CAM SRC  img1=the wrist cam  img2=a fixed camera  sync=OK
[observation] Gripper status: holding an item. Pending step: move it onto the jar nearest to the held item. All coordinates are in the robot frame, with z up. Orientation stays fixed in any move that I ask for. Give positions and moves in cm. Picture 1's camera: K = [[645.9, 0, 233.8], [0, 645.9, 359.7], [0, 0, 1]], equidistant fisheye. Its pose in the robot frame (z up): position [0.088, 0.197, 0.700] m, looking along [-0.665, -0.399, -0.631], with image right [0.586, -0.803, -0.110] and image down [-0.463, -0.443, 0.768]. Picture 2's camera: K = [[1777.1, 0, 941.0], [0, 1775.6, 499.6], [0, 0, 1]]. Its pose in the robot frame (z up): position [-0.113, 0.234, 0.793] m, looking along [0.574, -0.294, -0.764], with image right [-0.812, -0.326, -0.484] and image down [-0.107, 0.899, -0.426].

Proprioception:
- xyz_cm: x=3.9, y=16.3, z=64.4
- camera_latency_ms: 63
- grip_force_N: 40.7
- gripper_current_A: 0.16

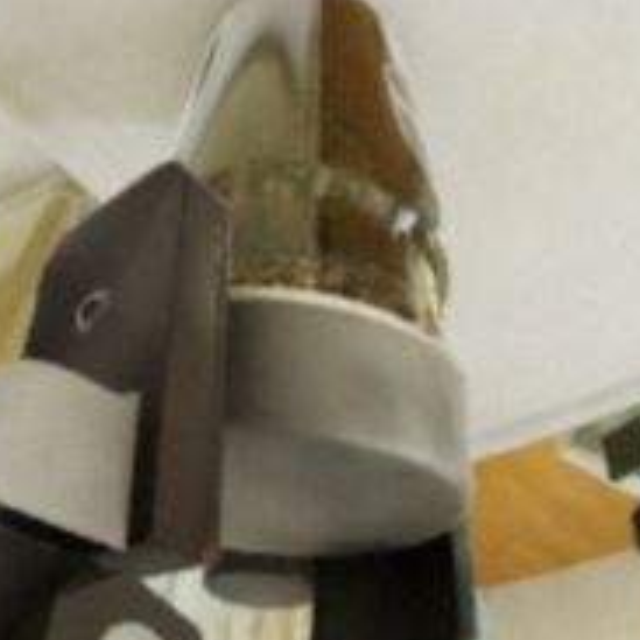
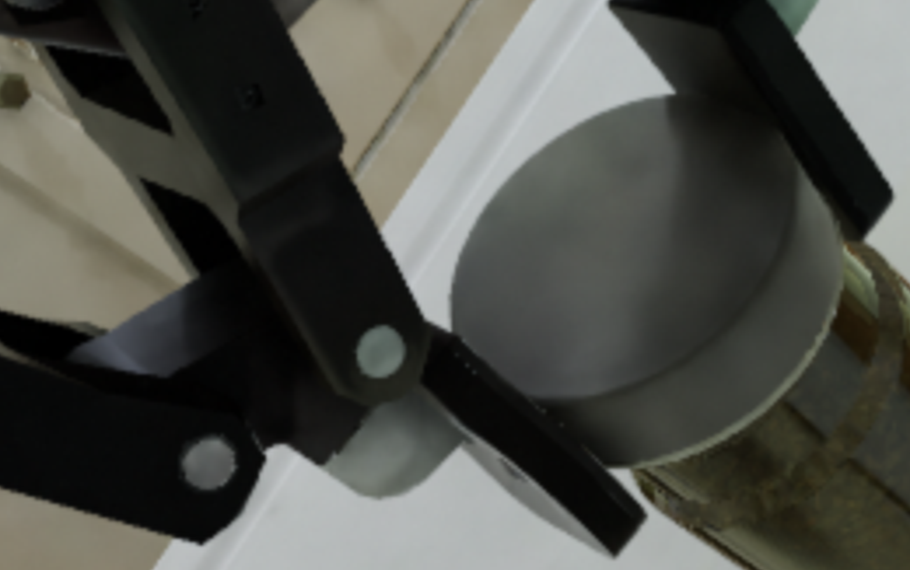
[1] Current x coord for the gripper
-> 3.9 cm
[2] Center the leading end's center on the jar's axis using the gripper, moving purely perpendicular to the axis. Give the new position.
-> x=3.9, y=16.2, z=64.4
